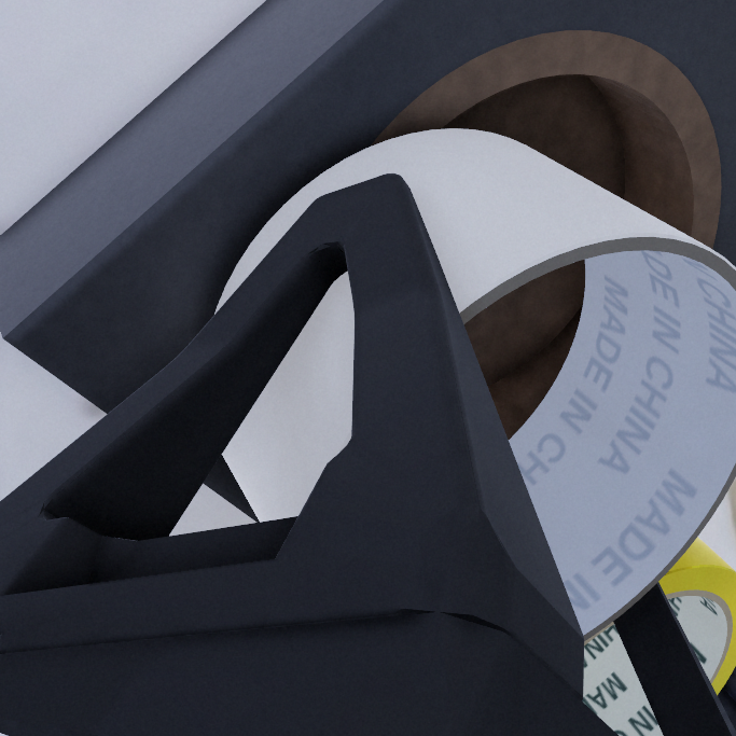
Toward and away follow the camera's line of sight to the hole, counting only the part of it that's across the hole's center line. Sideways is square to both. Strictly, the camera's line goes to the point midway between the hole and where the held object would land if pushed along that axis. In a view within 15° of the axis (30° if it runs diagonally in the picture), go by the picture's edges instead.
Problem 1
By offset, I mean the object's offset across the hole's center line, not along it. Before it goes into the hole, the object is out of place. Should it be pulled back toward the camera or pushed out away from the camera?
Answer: Pushed out

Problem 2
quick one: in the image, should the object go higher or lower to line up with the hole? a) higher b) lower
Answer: a

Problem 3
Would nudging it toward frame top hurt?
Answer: No

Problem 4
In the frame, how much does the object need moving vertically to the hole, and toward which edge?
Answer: 22 mm, toward the top edge
